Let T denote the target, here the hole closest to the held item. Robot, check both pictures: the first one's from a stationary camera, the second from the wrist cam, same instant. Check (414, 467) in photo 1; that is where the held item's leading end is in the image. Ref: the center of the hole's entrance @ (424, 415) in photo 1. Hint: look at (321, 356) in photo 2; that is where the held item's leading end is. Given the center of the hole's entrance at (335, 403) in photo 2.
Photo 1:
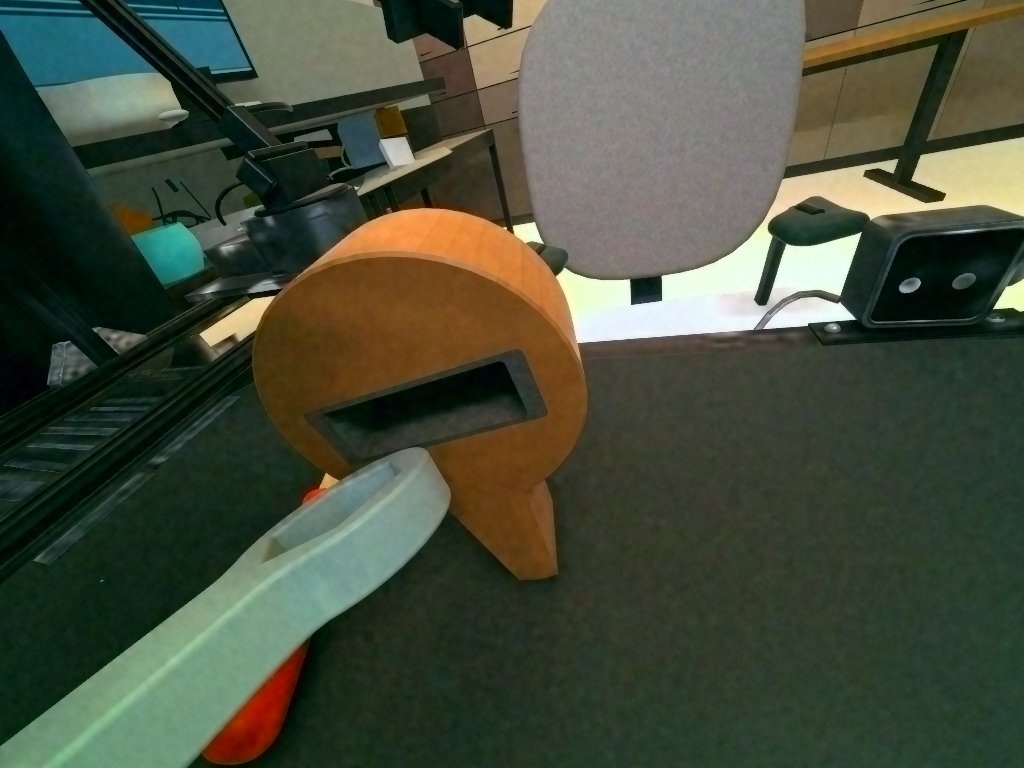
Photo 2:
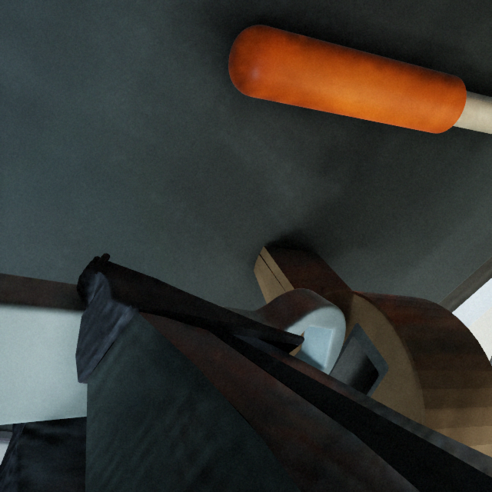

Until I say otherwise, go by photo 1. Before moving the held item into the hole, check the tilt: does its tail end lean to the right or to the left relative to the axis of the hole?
Left
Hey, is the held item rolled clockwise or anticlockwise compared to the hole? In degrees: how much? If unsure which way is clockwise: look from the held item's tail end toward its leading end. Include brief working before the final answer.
Across its leading end, its midline runs from (402, 448) to (425, 486)
Matched to the hole, that would run from (406, 448) to (422, 486)
So it's rolled about 13° anticlockwise
=> Anticlockwise, 13 deg
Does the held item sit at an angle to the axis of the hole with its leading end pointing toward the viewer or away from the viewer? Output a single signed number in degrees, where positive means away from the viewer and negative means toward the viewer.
+3
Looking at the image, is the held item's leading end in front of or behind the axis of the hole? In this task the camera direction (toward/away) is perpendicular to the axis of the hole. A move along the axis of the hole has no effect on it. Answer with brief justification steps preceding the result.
Photo 1: leading end at (414, 467), hole at (424, 415)
Photo 2: leading end at (321, 356), hole at (335, 403)
Let g be the gap along the axis, d the offset away from photo 1's camera, and s the offset to the right in photo 1
s ≈ 1.2 mm
In photo 1 it looks 12.2 mm out along the axis: 0.7 g + 0.71 d - 0.01 s = 12.2
In photo 2 it looks -14.1 mm across the axis (down is positive): -1.0 d - 0.03 s = -14.1
Solving: g = 3.2 mm, d = 14.1 mm
=> Behind
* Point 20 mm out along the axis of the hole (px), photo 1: (400, 494)
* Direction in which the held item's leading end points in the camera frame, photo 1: [0.43, -0.39, 0.82]
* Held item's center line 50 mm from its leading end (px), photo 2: (214, 354)
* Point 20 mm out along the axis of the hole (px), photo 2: (277, 405)
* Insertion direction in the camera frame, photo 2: [0.90, 0.12, 0.41]
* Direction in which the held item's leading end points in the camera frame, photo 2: [0.62, 0.20, 0.76]
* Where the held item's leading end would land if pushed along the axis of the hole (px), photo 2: (330, 356)
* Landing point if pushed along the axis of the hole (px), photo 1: (417, 457)
